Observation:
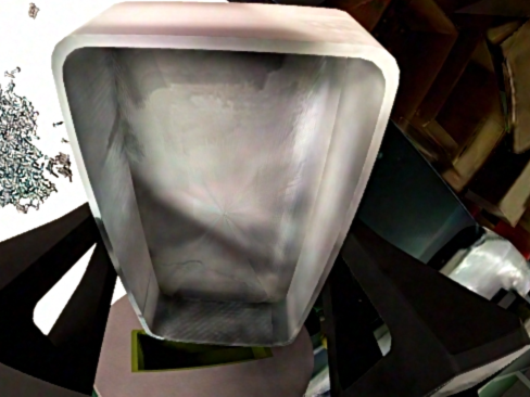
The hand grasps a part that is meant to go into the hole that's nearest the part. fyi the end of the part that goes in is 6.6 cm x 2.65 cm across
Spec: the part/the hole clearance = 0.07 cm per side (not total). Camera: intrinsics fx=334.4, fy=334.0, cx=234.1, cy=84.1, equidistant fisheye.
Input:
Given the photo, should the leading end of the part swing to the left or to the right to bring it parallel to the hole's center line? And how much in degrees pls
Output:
left, 1°

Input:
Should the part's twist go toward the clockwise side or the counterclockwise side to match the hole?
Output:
counterclockwise

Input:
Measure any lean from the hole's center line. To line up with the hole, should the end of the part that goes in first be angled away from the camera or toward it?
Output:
toward

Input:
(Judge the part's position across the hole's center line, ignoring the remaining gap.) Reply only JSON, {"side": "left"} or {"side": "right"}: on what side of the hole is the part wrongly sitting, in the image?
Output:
{"side": "right"}

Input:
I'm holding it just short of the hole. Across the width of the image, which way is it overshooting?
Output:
To the right.

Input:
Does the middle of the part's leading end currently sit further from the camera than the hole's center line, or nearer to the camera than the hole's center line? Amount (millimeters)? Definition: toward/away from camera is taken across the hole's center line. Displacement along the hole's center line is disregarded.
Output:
nearer, 4 mm

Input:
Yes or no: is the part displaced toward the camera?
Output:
Yes

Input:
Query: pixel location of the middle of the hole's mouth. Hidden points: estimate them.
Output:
(199, 346)

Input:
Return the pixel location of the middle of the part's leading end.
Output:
(220, 321)

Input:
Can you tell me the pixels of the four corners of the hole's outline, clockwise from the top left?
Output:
(136, 331), (253, 320), (266, 355), (137, 370)

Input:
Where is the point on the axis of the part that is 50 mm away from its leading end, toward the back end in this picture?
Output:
(221, 271)

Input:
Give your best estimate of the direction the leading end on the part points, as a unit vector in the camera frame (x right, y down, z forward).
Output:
[-0.03, 0.89, 0.45]

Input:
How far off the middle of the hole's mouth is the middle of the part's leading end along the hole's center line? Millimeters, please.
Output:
29 mm

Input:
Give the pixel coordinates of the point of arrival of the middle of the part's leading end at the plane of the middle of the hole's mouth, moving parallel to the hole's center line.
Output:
(220, 351)

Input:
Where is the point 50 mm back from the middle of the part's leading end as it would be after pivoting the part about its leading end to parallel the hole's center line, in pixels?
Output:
(221, 246)
